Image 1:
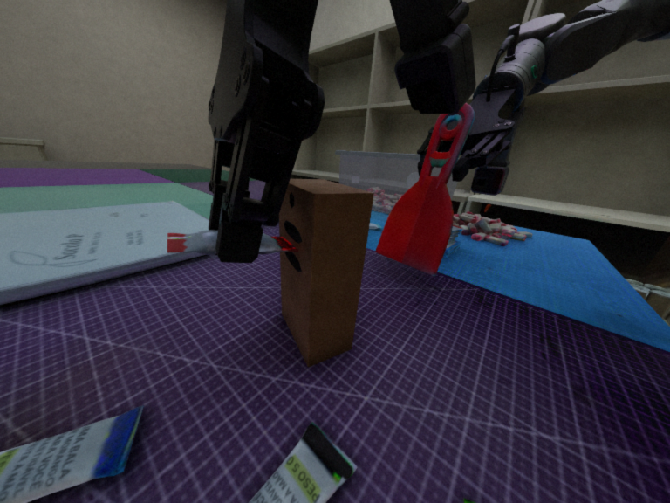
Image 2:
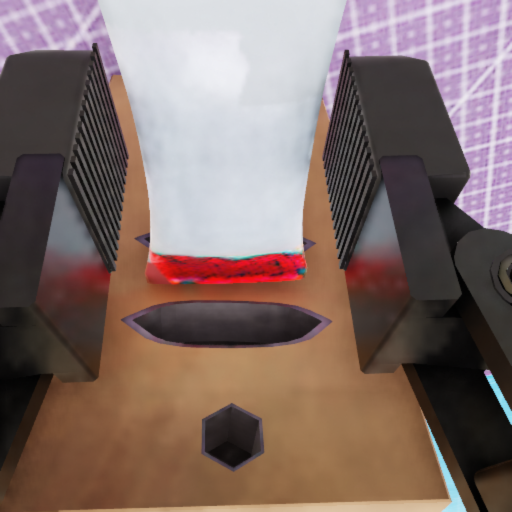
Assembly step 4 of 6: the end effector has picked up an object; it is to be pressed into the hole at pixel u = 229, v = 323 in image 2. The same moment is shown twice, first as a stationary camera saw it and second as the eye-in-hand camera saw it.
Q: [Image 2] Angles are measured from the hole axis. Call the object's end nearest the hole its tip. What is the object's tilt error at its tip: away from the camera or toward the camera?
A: The tip is off by 9.6° away from the camera.

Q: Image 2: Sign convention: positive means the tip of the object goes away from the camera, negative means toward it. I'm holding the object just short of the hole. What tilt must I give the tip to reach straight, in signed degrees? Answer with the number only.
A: -9.6

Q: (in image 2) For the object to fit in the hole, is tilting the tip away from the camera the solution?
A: No

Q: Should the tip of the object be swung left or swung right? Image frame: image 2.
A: It should be swung left.

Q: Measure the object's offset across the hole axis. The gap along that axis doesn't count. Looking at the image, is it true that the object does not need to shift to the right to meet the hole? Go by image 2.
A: No

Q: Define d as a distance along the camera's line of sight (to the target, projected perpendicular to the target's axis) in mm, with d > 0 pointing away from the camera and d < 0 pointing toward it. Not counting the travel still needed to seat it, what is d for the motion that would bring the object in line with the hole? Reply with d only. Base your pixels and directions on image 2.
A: -8.1
